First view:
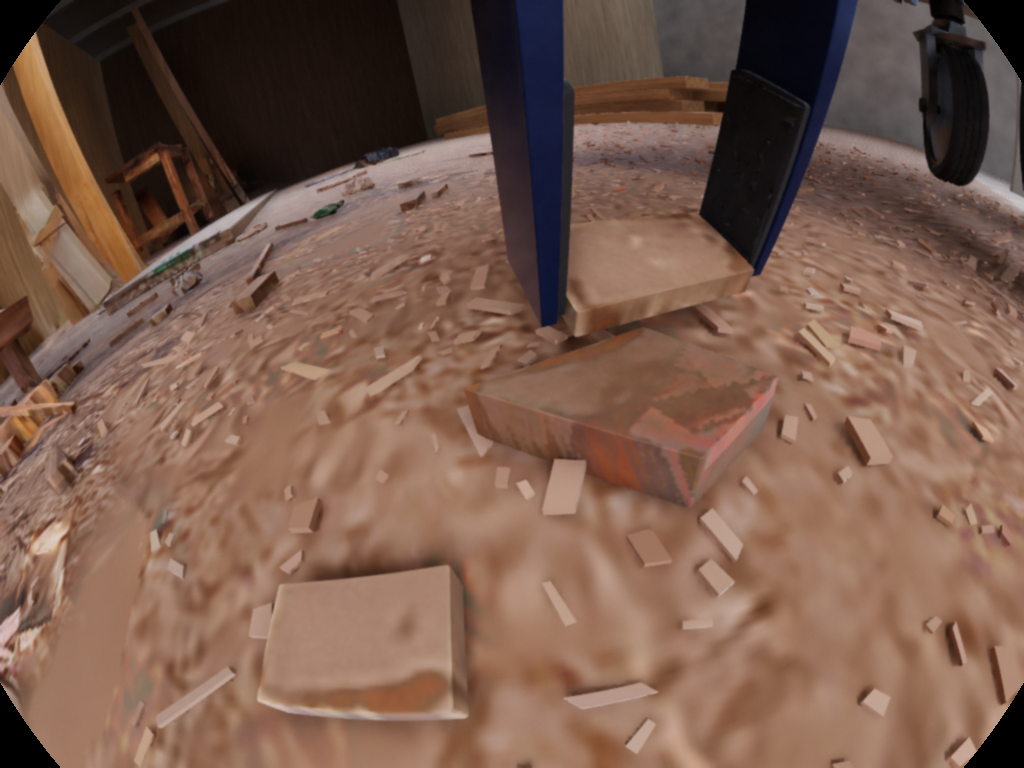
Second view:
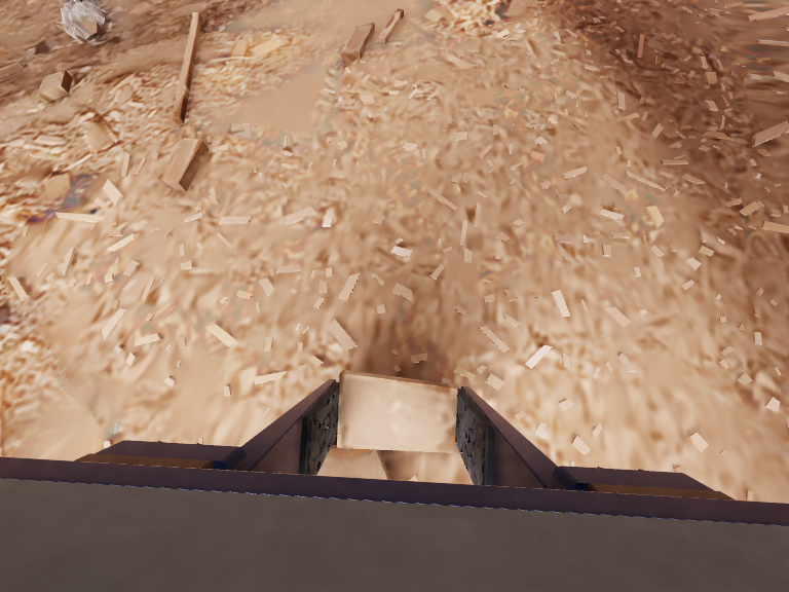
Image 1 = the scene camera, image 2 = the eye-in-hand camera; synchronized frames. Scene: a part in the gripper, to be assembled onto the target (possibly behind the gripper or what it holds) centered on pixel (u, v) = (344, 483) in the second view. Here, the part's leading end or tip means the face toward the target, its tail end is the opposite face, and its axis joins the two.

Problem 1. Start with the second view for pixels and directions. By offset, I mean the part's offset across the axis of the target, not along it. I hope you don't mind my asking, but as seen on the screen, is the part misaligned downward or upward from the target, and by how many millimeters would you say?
Upward, 33 mm
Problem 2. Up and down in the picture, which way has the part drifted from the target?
Up
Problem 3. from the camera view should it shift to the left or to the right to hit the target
to the left
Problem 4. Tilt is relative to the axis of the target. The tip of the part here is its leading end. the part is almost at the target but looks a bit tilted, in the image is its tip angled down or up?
its tip is angled up.
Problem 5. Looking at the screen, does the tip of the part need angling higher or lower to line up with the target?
Lower
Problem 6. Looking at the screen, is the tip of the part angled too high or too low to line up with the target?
Too high
